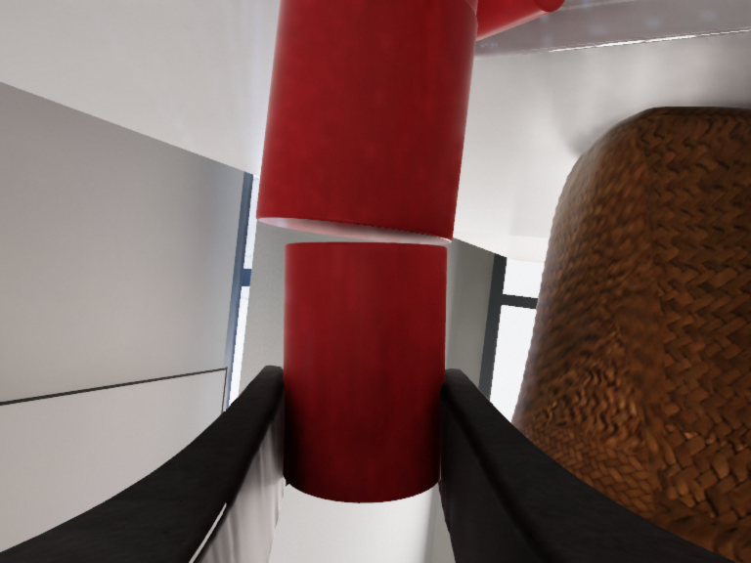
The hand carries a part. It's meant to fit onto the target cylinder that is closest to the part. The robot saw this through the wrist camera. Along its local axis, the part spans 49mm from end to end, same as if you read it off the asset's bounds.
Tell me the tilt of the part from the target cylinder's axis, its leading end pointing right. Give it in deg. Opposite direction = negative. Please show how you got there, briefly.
Leading end at [365, 245]
30 mm back along its center line: [363, 382]
If it were straight, that would be at [350, 382]
The difference has a component of 13.9 px right
At about 4.57 px/mm, that's 13.9 / 4.57 = 3.0 mm
Its tail end leans asin(3.0 / 30) = 6° that way, so its leading end points left
=> -6

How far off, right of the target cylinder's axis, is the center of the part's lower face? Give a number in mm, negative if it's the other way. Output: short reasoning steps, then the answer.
Leading end at [365, 245], target cylinder at [354, 232]
Gap along the axis ≈ 3.1 mm
Pushed straight on, it lands at [367, 231]
Its miss has a component of 12.9 px right
Scale that way ≈ 4.47 px/mm
Offset = 12.9 / 4.47 = 2.9 mm
=> 2.9
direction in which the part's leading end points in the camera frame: [0.02, -1.00, -0.03]
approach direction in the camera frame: [0.12, -0.99, -0.02]
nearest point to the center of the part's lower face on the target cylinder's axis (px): [353, 245]
